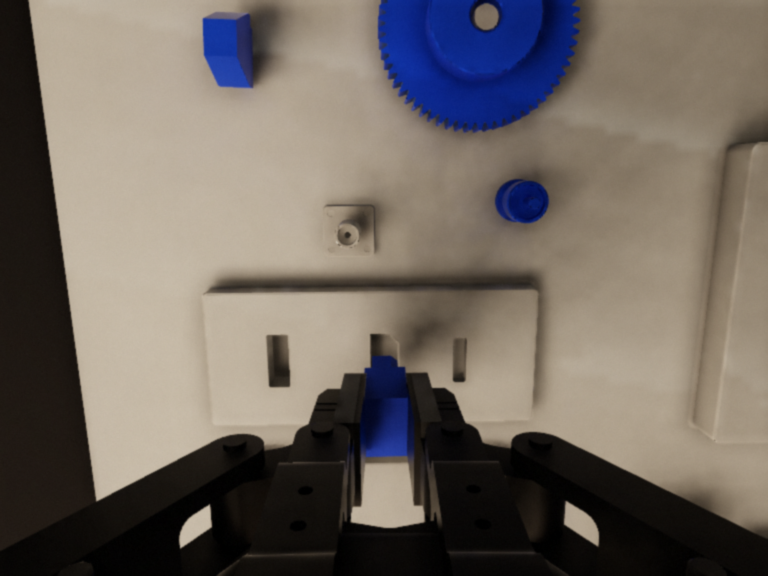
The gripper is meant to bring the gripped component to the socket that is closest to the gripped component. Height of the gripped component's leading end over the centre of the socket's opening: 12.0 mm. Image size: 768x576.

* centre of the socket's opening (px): [384, 359]
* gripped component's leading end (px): [385, 376]
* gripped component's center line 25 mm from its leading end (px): [386, 426]
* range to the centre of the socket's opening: 18.6 cm
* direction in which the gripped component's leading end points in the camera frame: [-0.01, -0.42, 0.91]
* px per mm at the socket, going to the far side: 2.7
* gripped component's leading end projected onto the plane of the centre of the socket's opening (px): [384, 364]
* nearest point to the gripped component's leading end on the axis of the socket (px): [385, 371]
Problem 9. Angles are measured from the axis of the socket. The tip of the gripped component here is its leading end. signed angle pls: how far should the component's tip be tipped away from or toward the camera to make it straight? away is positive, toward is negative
+13°
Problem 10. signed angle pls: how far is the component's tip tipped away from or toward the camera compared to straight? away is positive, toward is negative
-13°
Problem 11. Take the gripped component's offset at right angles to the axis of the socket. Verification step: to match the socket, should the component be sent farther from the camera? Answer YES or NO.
NO
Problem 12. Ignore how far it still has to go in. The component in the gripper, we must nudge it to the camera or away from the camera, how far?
To the camera, 2 mm.
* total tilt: 13°
